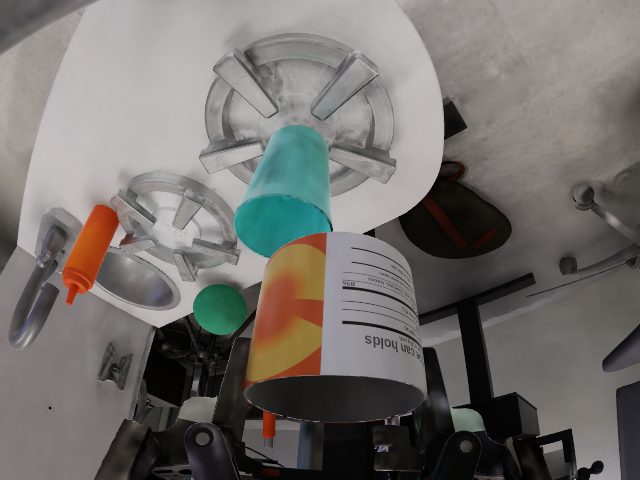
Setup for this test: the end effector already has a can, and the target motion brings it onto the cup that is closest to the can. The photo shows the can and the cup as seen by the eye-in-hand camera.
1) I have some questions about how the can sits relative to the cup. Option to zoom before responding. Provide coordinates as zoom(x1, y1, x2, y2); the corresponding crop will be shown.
zoom(120, 130, 470, 480)
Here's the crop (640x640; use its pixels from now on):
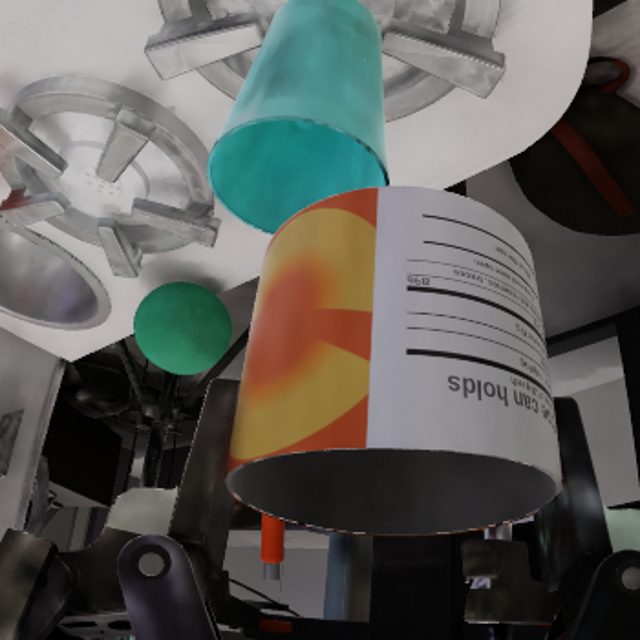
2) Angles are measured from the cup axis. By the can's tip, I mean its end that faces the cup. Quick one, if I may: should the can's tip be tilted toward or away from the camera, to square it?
Toward
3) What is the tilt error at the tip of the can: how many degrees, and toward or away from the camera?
4.0° away from the camera
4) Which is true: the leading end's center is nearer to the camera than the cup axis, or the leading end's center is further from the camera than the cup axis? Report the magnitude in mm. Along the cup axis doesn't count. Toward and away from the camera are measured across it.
further, 2.4 mm
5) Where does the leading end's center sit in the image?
(397, 278)
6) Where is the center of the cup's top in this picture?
(296, 186)
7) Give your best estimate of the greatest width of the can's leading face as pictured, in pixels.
268 px
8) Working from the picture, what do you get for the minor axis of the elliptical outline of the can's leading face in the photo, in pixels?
163 px
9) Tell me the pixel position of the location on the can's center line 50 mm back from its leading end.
(393, 479)
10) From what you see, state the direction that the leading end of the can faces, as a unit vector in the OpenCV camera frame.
[0.05, -0.72, 0.69]
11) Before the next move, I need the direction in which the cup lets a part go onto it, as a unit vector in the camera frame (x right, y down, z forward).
[0.06, -0.77, 0.64]
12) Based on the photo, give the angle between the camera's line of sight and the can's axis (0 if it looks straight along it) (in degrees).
53.6°
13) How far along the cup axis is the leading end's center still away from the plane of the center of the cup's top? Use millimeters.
23.7 mm
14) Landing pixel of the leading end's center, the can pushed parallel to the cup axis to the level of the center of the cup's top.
(400, 202)
